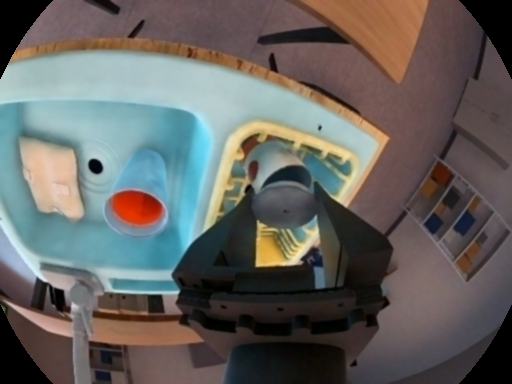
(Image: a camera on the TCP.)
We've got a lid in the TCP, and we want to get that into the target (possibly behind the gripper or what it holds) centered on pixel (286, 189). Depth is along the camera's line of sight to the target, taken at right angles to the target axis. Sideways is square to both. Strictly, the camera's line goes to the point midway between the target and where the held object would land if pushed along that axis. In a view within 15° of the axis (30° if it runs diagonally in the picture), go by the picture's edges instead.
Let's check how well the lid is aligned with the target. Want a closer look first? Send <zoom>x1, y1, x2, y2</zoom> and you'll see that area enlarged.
<zoom>200, 120, 340, 260</zoom>
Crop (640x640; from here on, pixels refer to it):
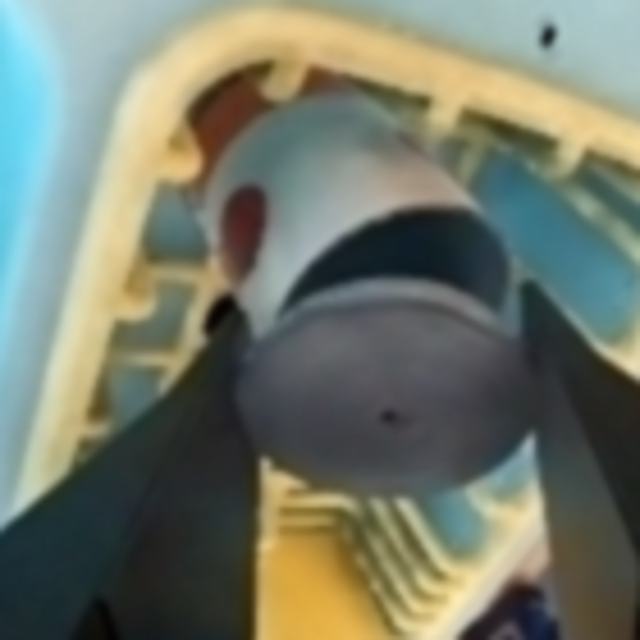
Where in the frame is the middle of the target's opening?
(397,316)
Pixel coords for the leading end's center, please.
(388,378)
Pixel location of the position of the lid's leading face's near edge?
(332,285)
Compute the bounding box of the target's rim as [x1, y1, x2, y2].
[277, 207, 506, 410]
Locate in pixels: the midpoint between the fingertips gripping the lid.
(393,327)
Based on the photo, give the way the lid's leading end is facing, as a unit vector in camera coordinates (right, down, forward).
[0.09, -0.69, 0.72]
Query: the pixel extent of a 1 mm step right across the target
6.0
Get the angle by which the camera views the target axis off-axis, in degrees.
48°
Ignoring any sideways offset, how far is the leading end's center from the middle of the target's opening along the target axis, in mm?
11.7 mm
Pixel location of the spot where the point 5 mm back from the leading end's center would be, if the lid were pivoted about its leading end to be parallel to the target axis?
(402,399)
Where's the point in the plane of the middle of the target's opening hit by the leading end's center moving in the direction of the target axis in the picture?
(358,331)
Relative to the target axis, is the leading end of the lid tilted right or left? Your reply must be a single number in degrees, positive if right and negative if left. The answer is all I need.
22
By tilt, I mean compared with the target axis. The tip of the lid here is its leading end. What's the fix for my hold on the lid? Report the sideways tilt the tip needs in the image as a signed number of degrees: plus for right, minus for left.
-22°
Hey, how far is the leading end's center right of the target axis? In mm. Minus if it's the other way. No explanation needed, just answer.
-6.6
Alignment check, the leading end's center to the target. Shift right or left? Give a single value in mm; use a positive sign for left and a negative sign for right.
-6.6
